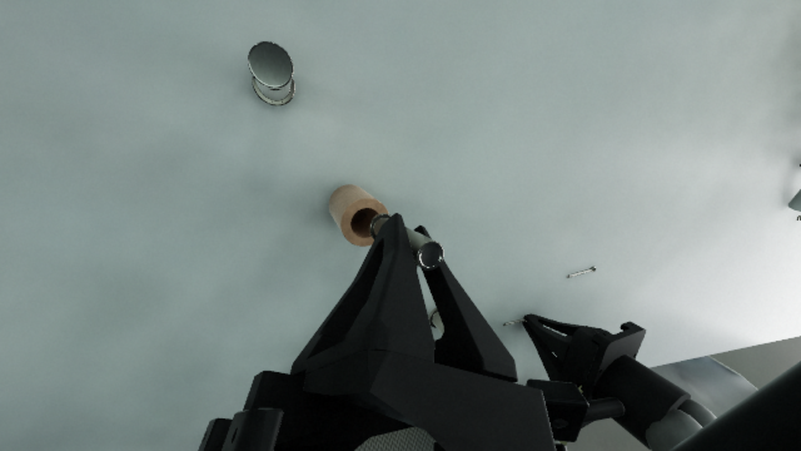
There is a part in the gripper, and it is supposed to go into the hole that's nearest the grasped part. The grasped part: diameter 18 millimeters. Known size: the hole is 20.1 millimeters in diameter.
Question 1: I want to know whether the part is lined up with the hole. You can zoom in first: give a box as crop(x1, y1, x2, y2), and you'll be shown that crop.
crop(320, 170, 450, 300)
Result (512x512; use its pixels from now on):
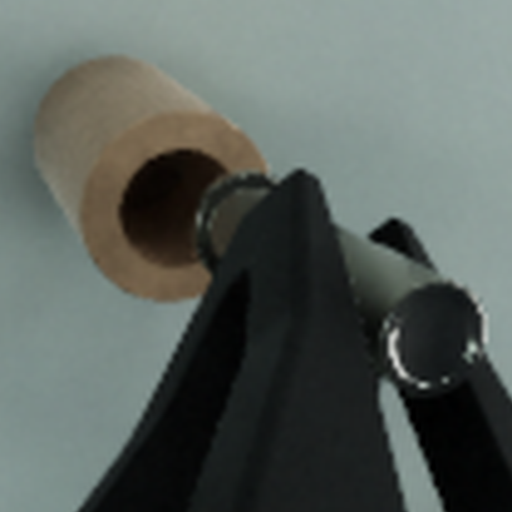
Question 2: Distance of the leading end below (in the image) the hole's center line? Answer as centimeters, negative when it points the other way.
-0.03
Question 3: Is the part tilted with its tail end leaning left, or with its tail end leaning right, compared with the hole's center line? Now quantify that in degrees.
0 deg
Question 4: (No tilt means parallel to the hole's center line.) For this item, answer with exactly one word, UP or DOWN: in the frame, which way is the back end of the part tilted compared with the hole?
UP
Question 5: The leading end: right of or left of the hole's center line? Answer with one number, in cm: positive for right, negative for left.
0.68
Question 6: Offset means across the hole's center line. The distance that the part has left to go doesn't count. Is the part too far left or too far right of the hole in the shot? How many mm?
Right, 6.8 mm
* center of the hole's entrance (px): [180, 209]
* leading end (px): [244, 226]
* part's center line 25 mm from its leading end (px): [303, 261]
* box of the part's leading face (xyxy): [188, 168, 298, 283]
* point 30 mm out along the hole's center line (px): [237, 272]
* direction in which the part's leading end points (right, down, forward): [-0.38, -0.18, 0.91]
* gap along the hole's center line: 1.28 cm
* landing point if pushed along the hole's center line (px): [220, 202]
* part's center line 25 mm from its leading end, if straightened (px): [303, 283]
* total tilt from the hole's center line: 7 deg
